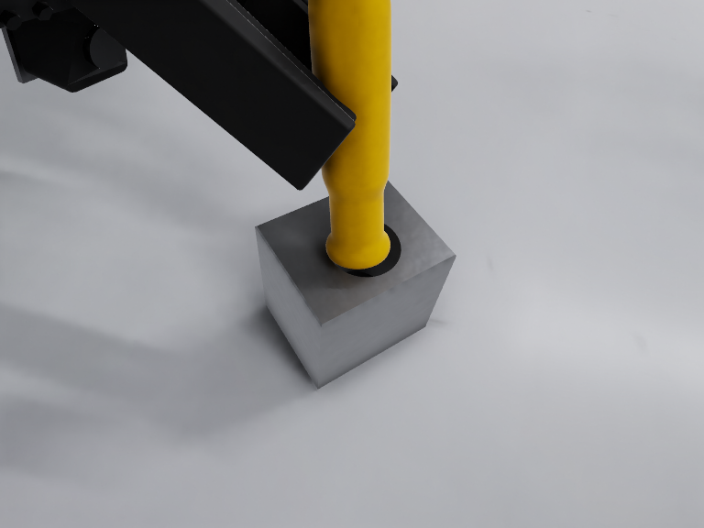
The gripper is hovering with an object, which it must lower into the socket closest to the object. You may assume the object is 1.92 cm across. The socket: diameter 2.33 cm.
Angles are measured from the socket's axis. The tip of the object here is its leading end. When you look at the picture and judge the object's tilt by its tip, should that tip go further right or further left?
The tip should go further left.

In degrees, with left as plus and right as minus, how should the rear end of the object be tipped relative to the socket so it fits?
-8°

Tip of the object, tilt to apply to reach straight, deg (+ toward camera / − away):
-14°

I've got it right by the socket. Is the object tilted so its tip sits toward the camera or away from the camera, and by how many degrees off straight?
Tip toward the camera, 14°

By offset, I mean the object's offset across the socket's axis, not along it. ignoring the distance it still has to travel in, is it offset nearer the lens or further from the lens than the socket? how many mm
nearer the lens, 4.0 mm

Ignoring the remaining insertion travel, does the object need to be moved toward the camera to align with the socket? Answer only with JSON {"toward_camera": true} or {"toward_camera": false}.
{"toward_camera": false}

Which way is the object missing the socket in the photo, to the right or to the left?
It's missing it to the left.

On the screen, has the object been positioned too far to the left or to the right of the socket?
It has been positioned too far to the left.

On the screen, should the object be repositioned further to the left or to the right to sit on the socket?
It should be repositioned further to the right.
